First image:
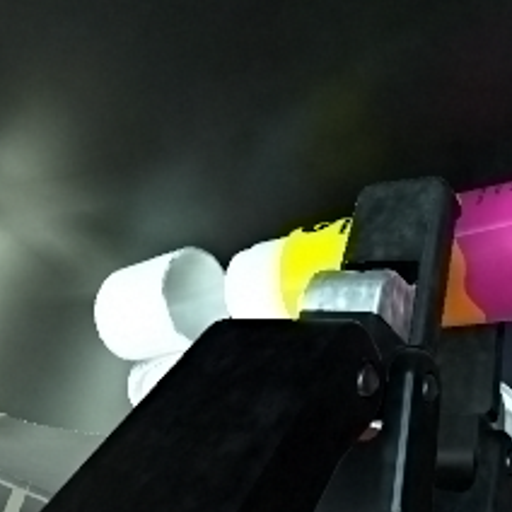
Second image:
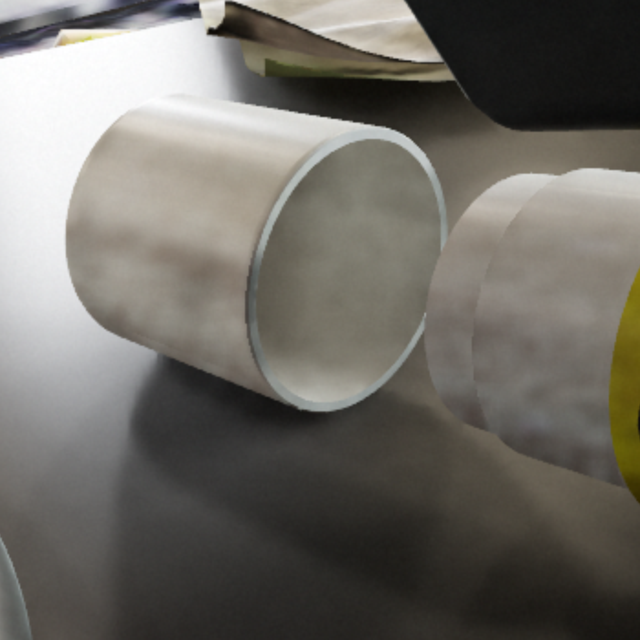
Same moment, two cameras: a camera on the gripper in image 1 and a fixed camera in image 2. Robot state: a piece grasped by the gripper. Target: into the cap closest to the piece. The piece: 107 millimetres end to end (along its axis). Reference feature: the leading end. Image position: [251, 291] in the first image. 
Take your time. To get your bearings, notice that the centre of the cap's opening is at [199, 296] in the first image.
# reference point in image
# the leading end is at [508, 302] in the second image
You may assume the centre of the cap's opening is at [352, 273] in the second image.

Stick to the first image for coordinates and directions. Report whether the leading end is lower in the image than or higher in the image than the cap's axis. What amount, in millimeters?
lower, 3 mm
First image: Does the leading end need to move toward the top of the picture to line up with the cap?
yes
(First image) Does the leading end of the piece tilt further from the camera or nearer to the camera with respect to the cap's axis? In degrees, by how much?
further, 1°
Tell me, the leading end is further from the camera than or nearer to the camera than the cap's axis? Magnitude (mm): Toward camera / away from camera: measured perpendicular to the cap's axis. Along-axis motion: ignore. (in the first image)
nearer, 1 mm
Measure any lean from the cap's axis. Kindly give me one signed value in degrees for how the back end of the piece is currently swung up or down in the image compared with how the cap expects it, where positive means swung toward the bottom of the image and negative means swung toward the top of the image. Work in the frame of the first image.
+4°
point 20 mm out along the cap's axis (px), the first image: [251, 282]
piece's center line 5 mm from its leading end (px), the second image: [556, 312]
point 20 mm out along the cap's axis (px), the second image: [520, 320]
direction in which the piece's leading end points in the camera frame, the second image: [-0.53, -0.19, 0.83]
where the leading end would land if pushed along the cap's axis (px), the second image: [342, 256]
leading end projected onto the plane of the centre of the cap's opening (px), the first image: [200, 304]
